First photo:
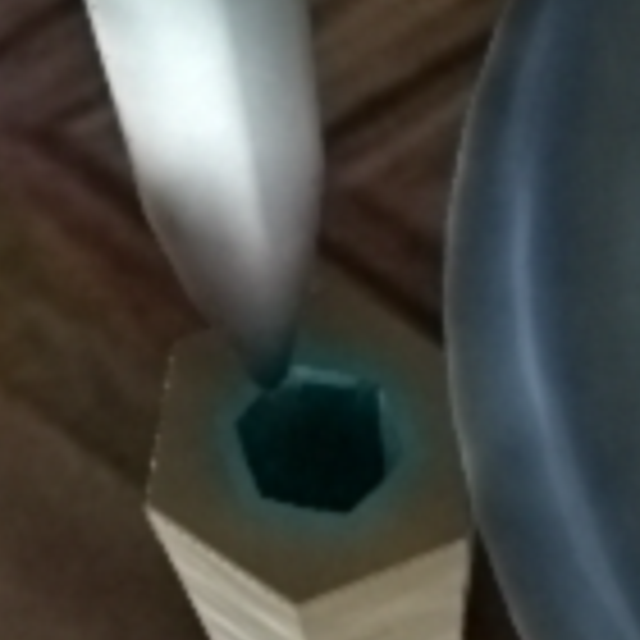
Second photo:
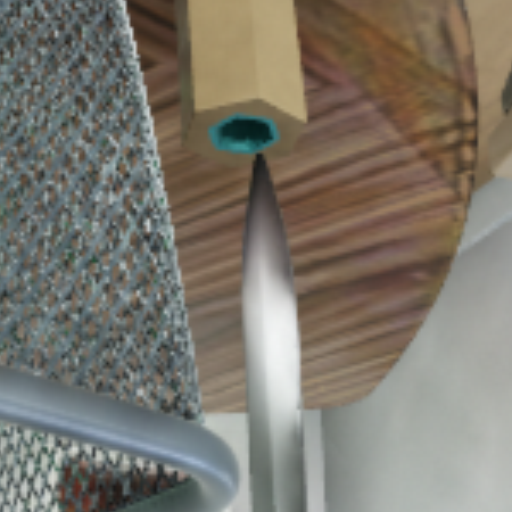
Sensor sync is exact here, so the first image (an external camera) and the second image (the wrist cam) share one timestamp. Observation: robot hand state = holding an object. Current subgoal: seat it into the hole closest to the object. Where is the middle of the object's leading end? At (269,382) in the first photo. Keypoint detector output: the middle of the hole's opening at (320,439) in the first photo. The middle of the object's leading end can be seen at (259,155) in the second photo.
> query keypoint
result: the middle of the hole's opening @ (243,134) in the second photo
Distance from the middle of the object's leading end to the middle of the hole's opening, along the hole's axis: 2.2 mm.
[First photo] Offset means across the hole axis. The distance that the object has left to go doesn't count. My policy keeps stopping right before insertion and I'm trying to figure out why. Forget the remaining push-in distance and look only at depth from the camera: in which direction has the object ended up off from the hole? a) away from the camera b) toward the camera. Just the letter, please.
a
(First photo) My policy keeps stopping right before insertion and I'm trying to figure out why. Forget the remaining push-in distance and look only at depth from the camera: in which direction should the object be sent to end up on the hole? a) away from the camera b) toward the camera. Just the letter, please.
b
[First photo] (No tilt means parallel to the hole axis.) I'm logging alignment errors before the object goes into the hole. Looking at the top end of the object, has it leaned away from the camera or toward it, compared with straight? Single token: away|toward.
away
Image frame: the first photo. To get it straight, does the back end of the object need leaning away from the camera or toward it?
Toward the camera
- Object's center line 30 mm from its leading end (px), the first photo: (205,56)
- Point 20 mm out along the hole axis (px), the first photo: (296,298)
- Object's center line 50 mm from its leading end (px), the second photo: (277,458)
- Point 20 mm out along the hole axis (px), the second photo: (252,242)
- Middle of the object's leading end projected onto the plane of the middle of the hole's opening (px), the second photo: (258,143)
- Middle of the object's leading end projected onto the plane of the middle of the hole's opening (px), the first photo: (272,396)
